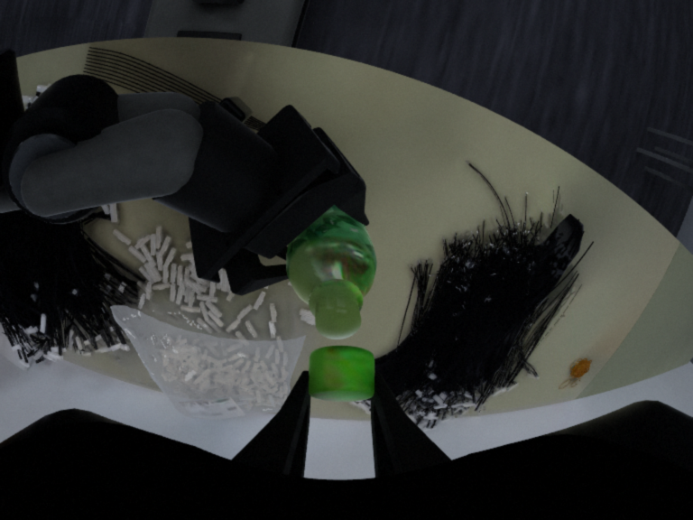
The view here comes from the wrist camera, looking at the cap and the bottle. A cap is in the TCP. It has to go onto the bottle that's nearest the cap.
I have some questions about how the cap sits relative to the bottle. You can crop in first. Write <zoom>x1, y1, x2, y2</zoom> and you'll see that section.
<zoom>260, 240, 430, 410</zoom>
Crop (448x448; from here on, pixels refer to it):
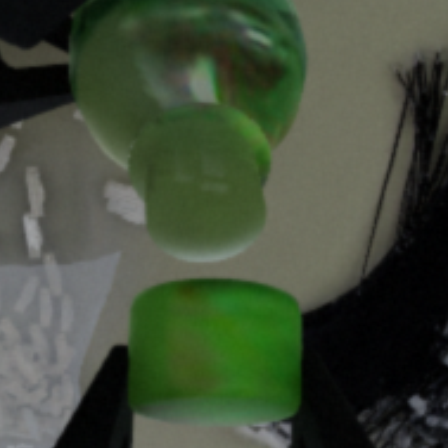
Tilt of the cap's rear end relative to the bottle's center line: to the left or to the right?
left
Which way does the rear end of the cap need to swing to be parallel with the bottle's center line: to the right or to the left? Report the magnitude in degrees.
6.7° right
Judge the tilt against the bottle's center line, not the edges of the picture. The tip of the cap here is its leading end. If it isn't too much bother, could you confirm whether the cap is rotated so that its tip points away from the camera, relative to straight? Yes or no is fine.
No
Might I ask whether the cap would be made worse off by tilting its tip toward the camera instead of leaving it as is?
Yes
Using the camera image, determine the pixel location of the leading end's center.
(215, 308)
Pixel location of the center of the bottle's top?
(206, 219)
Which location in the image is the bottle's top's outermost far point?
(211, 262)
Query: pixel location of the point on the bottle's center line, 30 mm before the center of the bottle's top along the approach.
(219, 333)
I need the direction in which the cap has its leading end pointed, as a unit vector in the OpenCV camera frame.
[0.01, -0.79, 0.61]
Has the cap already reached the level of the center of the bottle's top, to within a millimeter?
no
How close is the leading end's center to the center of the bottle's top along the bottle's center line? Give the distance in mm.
24 mm
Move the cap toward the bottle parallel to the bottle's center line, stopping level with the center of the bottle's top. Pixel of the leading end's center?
(205, 220)
